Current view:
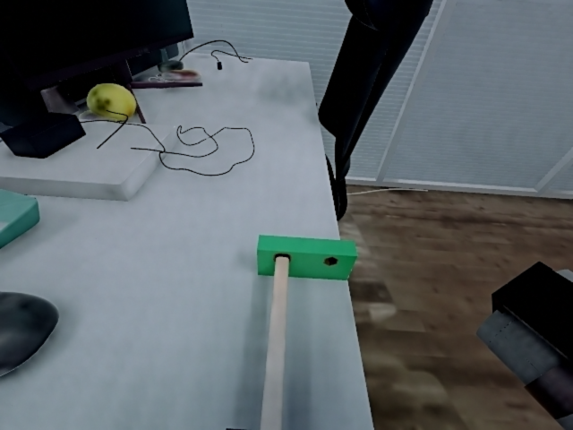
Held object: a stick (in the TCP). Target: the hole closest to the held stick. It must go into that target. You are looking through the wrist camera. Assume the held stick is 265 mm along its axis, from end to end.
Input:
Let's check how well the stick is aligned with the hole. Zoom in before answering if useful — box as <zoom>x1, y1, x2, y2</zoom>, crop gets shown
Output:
<zoom>250, 230, 350, 330</zoom>
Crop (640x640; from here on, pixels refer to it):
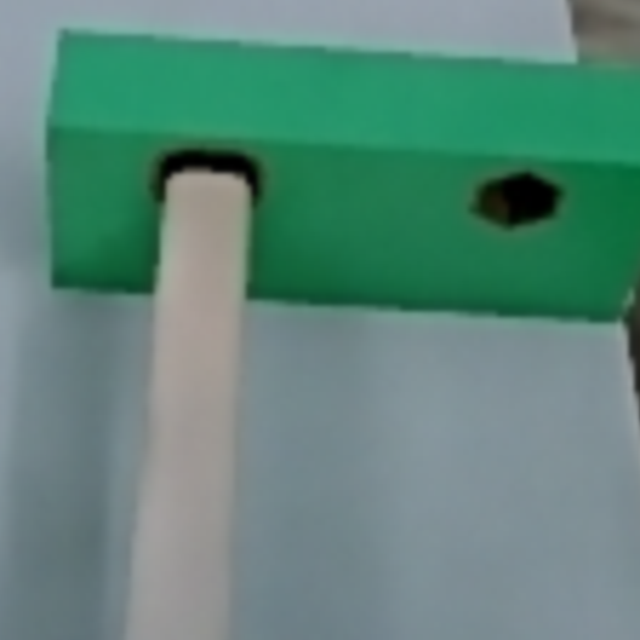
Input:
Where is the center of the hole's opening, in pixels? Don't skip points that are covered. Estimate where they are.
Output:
(207, 180)
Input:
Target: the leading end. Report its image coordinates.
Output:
(207, 194)
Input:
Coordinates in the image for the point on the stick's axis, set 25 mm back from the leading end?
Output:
(198, 337)
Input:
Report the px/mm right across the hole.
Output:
6.4
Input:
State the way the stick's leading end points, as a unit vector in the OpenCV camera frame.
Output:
[0.04, -0.68, 0.73]
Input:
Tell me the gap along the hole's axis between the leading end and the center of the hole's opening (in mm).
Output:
0.8
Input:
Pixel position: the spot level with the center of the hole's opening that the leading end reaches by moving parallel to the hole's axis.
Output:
(208, 190)
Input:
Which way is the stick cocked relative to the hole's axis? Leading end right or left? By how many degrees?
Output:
0.8° right
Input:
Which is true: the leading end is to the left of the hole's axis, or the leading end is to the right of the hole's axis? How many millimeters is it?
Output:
0.1 mm right
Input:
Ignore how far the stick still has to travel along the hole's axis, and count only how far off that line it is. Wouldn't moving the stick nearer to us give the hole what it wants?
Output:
Yes
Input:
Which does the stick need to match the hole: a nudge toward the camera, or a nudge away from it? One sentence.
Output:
It needs a nudge toward the camera.
